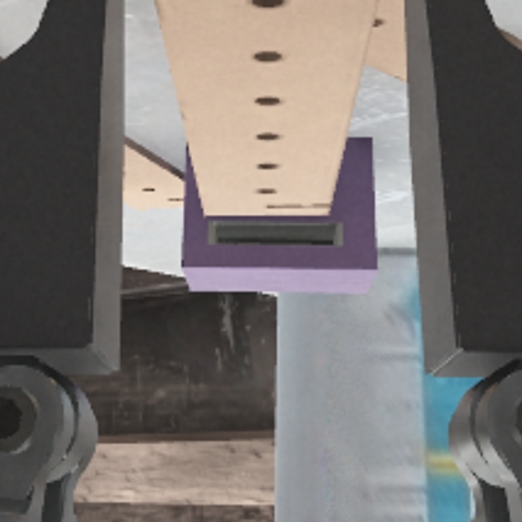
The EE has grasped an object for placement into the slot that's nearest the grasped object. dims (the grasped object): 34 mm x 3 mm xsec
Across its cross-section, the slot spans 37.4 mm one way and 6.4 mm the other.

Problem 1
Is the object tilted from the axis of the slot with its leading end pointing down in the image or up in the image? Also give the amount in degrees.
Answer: 1 degree up

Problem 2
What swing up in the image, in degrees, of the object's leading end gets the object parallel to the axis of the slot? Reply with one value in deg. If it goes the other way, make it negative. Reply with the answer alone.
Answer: -1
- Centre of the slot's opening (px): (275, 233)
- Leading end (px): (266, 209)
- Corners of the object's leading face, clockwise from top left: (204, 205), (328, 203), (328, 214), (204, 215)
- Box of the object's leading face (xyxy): [204, 203, 328, 215]
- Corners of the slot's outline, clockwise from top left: (213, 222), (337, 223), (337, 245), (212, 243)
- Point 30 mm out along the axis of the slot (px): (275, 210)
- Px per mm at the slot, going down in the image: 3.4

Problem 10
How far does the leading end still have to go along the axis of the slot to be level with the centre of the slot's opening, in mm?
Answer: Unclear when looking along the axis: probably 20 to 54 mm. A look from the side would help.
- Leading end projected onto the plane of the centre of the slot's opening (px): (267, 234)
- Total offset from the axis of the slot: 2.5 mm
